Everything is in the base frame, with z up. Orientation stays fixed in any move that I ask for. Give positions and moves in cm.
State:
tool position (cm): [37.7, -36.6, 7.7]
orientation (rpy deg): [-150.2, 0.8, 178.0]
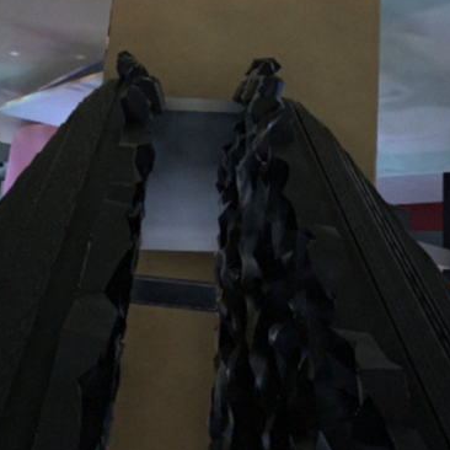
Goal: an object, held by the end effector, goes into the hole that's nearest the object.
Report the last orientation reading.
[-150.2, 0.8, 178.0]
